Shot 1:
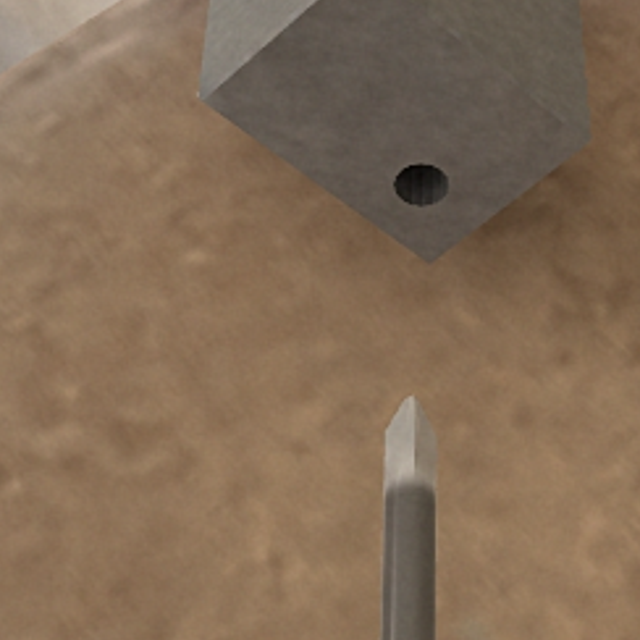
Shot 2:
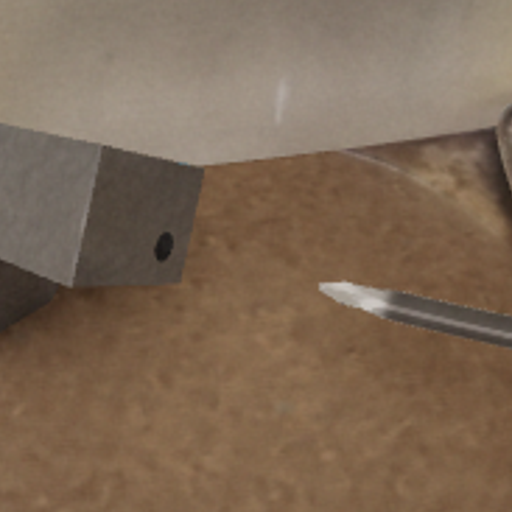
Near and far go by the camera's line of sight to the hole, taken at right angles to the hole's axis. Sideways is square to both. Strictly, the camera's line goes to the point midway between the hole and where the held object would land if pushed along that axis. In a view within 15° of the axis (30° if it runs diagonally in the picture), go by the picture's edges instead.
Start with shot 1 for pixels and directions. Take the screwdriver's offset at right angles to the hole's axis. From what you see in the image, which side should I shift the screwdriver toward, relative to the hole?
The right
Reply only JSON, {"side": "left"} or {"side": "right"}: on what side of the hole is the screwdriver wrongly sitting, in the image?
{"side": "left"}
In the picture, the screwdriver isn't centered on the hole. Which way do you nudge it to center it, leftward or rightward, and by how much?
Rightward, 1.0 mm
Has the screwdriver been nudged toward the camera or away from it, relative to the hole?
Toward it
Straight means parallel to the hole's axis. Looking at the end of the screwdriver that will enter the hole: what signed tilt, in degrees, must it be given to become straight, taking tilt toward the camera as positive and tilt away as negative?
-2°
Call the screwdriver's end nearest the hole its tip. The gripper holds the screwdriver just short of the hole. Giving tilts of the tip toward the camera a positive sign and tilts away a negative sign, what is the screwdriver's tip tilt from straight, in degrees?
+2°
